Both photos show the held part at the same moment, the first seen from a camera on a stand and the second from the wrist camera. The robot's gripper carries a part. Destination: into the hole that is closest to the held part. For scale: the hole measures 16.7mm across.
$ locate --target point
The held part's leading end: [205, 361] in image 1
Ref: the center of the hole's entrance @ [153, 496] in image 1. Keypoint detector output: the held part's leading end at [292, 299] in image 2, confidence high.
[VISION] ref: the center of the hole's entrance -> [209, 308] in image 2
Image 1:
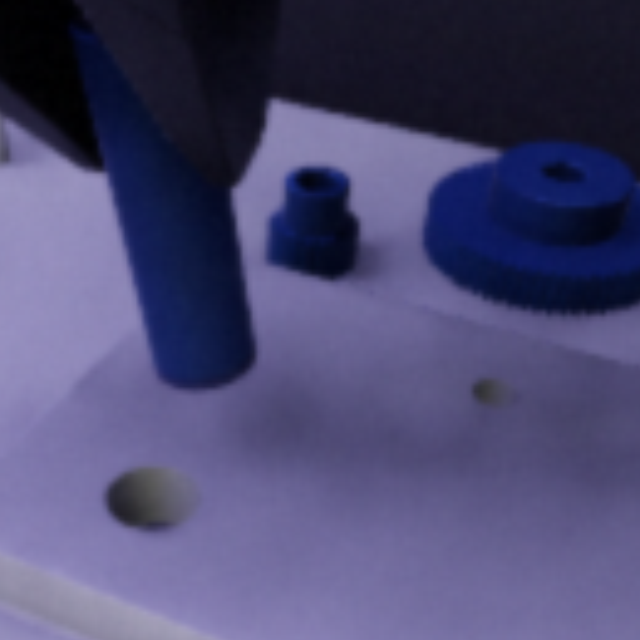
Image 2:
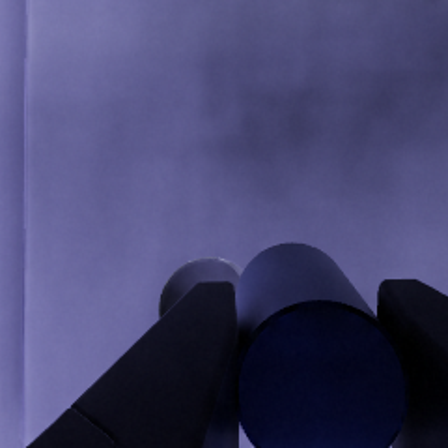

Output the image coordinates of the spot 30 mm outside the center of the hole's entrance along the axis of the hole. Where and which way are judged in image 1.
[145, 349]
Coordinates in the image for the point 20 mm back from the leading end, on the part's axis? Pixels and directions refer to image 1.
[181, 241]
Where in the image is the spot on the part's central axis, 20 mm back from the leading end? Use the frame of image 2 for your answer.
[301, 327]
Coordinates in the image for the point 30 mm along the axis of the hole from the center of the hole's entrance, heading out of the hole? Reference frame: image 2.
[234, 328]
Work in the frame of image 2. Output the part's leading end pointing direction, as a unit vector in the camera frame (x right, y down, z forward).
[0.02, 0.05, 1.00]
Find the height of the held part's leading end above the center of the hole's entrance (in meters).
0.0284
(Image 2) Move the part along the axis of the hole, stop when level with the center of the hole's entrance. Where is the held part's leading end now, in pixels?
[259, 285]
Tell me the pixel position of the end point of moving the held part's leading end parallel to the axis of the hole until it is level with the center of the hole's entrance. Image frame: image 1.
[206, 500]
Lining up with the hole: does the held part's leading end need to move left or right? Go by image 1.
Left
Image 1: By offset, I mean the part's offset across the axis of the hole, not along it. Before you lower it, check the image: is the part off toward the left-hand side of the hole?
No
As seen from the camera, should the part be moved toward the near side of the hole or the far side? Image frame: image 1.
far
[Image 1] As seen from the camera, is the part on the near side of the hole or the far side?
near
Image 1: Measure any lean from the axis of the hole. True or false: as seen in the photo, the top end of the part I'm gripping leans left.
True
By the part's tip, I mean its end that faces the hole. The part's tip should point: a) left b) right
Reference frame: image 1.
a
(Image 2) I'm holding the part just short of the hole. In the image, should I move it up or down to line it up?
down
